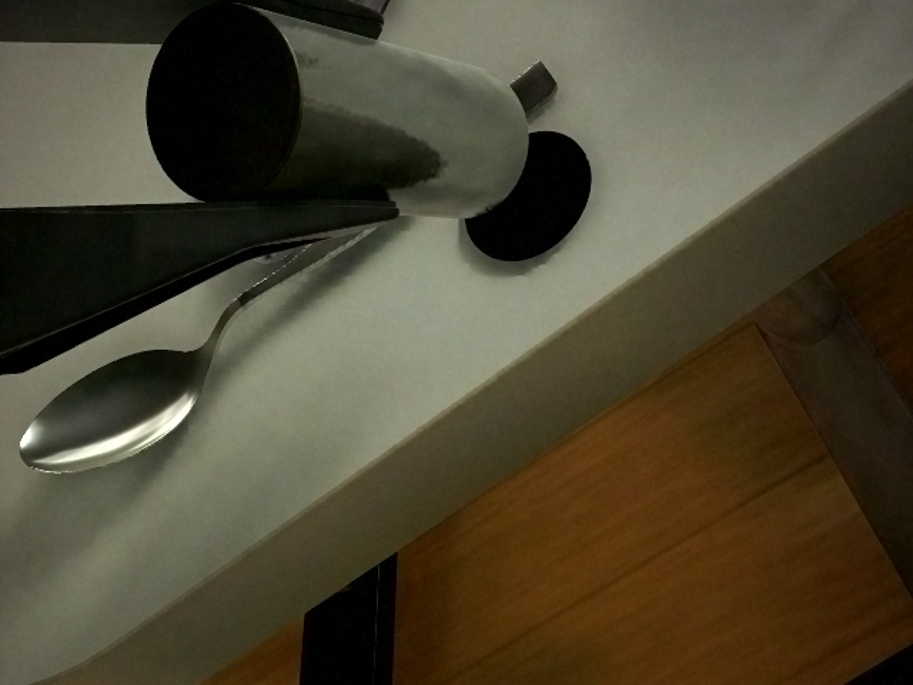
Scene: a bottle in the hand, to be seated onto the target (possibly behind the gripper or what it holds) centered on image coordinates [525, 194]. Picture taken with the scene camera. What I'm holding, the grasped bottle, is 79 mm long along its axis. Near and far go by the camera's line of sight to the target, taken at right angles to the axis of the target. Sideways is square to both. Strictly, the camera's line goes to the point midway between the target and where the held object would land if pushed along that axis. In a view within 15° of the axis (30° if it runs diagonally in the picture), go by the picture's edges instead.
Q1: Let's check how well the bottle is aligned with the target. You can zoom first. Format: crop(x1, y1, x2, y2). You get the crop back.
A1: crop(120, 0, 630, 510)
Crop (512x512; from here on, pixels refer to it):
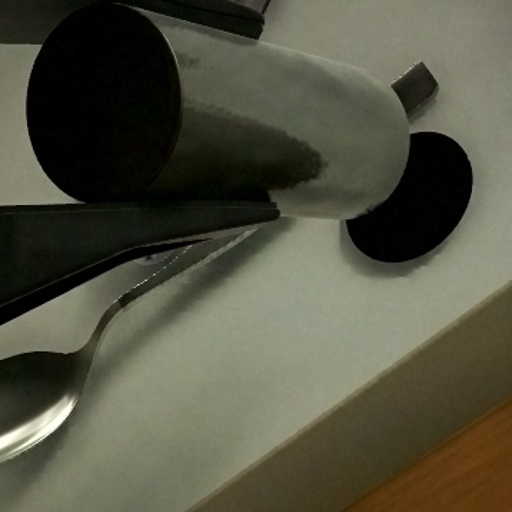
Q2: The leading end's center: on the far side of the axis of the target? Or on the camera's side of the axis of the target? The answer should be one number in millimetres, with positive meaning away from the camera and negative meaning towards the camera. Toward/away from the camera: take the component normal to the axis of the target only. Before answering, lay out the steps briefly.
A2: Leading end at (341, 143), target at (406, 195)
Gap along the axis ≈ 27.6 mm
Pushed straight on, it lands at (406, 202)
Its miss has a component of 5.3 px towards the camera
Scale that way ≈ 3.27 px/mm
Offset = 5.3 / 3.27 = 1.6 mm
So: -1.6
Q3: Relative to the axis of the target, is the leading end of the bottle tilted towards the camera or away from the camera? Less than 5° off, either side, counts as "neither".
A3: away
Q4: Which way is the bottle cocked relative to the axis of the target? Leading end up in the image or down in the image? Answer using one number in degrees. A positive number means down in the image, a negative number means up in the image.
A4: -16
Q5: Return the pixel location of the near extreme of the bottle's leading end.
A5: (397, 184)
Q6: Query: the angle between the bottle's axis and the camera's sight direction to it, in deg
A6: 30
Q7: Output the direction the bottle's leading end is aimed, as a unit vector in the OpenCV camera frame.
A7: [0.49, -0.05, 0.87]
